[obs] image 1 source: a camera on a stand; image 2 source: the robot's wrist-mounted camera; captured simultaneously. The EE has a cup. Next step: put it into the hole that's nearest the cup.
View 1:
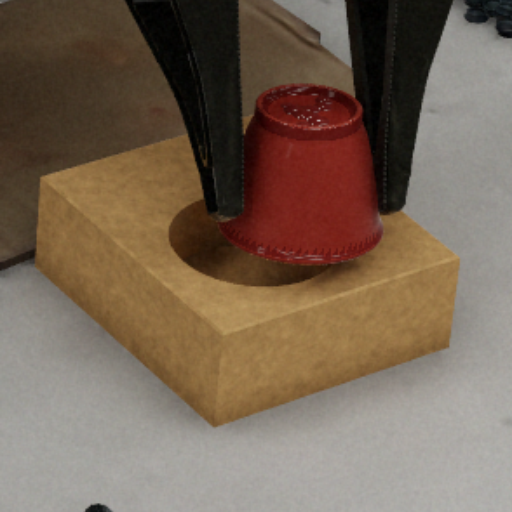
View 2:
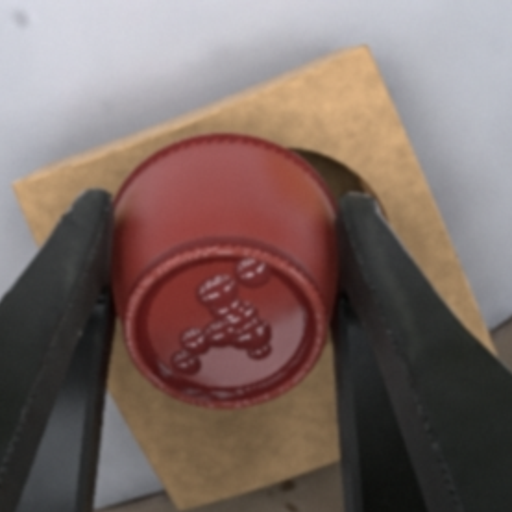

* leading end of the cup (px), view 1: (300, 228)
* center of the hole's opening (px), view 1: (254, 239)
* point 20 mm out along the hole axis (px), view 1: (261, 167)
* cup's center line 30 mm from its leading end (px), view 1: (308, 112)
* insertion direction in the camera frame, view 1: [-0.12, 0.83, 0.55]
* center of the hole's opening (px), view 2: (279, 256)
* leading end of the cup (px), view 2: (224, 241)
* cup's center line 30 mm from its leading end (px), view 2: (225, 327)
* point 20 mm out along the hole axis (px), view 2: (291, 294)
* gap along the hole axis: 5.4 mm
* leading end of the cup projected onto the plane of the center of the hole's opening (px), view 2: (223, 233)
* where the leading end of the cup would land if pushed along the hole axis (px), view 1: (298, 247)

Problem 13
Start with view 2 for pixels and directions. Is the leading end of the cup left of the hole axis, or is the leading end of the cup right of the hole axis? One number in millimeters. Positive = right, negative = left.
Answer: -8.6

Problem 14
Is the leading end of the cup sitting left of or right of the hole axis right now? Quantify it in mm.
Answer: left, 8.6 mm

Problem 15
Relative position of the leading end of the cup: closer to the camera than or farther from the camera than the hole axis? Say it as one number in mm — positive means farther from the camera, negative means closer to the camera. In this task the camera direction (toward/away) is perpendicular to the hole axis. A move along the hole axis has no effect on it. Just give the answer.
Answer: -6.1

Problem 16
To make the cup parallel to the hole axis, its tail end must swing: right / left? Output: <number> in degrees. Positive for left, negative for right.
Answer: -1

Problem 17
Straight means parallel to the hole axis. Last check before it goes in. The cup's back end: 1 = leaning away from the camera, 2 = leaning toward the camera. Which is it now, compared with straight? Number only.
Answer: 1

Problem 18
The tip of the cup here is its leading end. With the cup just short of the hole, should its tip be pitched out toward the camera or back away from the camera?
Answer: Back away from the camera
